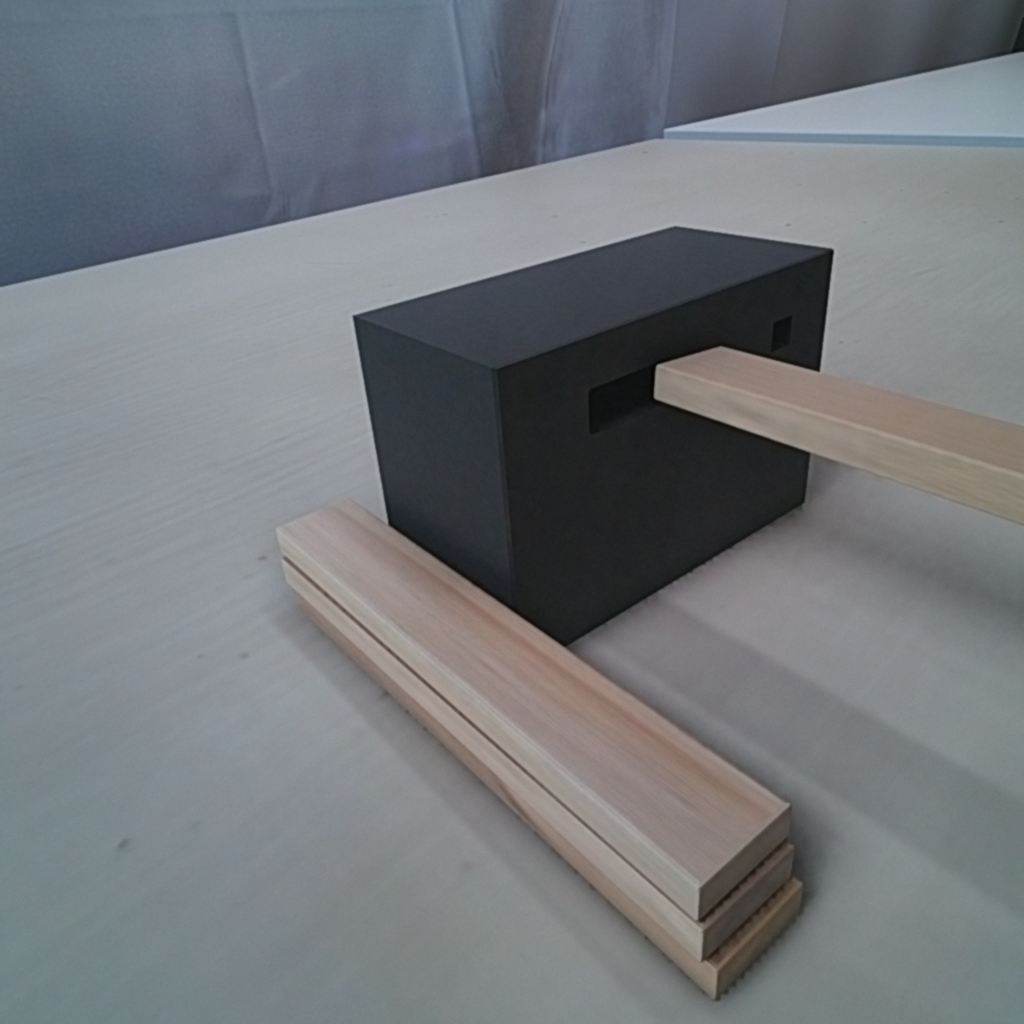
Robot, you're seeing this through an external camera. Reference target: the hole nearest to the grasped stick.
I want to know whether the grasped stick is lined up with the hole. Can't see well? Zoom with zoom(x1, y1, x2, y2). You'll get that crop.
zoom(380, 30, 1000, 650)
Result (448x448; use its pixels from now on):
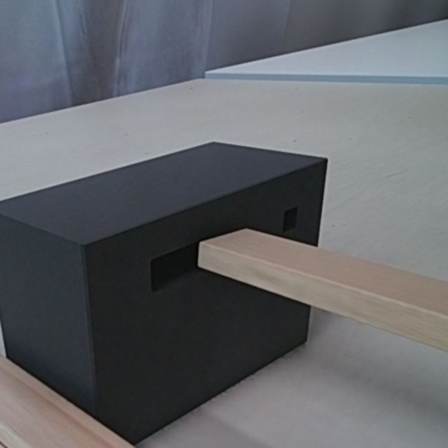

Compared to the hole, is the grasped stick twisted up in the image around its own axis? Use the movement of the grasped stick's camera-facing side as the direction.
Yes

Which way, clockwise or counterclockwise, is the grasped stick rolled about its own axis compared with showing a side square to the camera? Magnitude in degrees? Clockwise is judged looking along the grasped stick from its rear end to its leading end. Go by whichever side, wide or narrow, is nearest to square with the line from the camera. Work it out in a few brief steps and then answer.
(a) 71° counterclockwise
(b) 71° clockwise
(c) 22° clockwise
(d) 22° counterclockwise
Across its leading end, its midline runs from [221, 259] to [223, 234]
Square to the camera, that would run from [217, 259] to [226, 234]
So it's rolled about 22° counterclockwise
Answer: d

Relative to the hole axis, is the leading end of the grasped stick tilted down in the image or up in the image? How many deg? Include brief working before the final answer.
Leading end at [222, 247]
30 mm back along its center line: [333, 280]
If it were straight, that would be at [333, 280]
The difference has a component of 0.0 px up in the image
At about 4.95 px/mm, that's 0.0 / 4.95 = 0.0 mm
Its rear end leans asin(0.0 / 30) = 0° that way
Answer: 0°

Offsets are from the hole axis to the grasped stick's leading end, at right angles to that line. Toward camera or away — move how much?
9.6 mm toward the camera.
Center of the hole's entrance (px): [180, 265]
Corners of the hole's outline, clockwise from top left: [150, 260], [207, 237], [207, 270], [151, 294]
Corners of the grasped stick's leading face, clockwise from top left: [198, 241], [246, 227], [243, 252], [197, 267]
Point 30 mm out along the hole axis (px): [287, 303]
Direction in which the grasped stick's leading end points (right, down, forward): [-0.62, -0.35, 0.70]
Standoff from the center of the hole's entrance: 2.6 mm
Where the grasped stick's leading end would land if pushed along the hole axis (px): [214, 244]
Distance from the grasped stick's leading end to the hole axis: 12.0 mm
